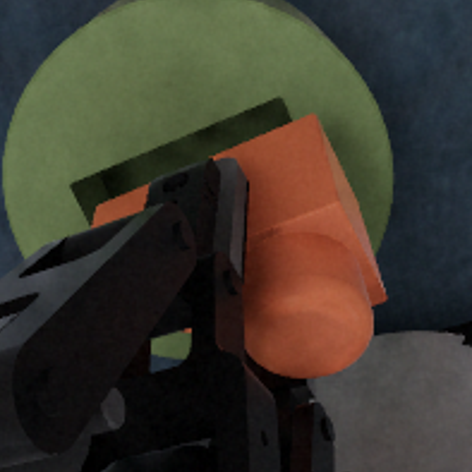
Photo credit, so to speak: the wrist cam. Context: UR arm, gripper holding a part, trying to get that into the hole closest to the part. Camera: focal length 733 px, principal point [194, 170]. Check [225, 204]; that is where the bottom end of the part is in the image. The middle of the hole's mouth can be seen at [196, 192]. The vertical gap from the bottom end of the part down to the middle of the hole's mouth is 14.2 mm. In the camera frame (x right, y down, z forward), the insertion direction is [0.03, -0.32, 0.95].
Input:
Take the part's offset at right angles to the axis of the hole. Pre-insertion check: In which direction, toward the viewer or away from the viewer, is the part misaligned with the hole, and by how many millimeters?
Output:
Toward the viewer, 2 mm

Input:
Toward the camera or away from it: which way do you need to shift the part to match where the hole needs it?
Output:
Away

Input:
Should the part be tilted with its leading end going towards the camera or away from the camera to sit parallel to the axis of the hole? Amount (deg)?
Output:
14 degrees away

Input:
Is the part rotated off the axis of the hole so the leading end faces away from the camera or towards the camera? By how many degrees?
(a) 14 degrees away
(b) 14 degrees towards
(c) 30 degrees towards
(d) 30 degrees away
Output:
b

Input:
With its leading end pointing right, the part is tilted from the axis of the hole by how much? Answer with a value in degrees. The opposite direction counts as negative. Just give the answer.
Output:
-2

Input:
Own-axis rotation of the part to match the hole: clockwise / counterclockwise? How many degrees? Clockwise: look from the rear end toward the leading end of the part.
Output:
3 degrees clockwise

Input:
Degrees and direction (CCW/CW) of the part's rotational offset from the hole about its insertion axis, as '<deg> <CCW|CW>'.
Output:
3 CCW
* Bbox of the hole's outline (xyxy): [68, 95, 325, 281]
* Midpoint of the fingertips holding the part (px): [234, 250]
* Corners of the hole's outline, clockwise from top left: [68, 184], [281, 95], [325, 201], [118, 281]
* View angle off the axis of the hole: 21 degrees
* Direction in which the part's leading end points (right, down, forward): [0.01, -0.55, 0.84]
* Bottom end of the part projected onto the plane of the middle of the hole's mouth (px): [225, 186]
